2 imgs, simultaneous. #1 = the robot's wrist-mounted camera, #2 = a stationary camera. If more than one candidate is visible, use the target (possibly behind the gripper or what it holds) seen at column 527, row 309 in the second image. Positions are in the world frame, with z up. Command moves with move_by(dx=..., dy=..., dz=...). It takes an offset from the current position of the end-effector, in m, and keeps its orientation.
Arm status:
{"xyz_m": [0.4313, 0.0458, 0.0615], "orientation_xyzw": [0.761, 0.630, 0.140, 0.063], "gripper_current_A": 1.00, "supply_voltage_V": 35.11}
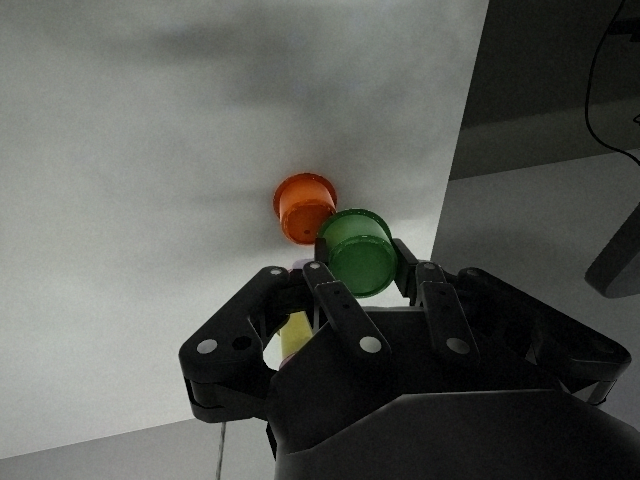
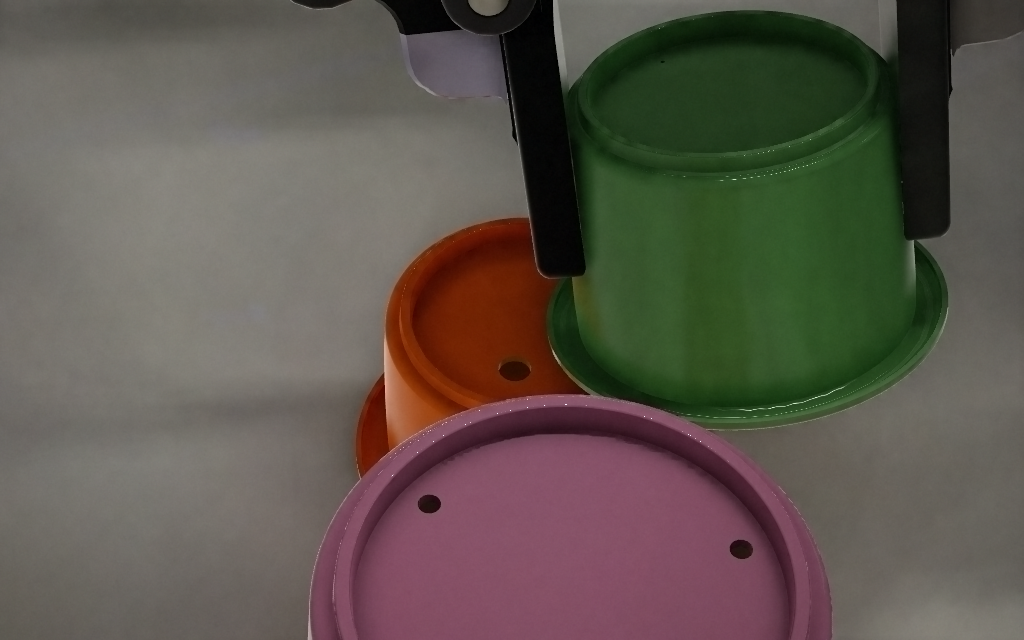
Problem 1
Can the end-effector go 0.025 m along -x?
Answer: move_by(dx=-0.0250, dy=0.0000, dz=0.0000)
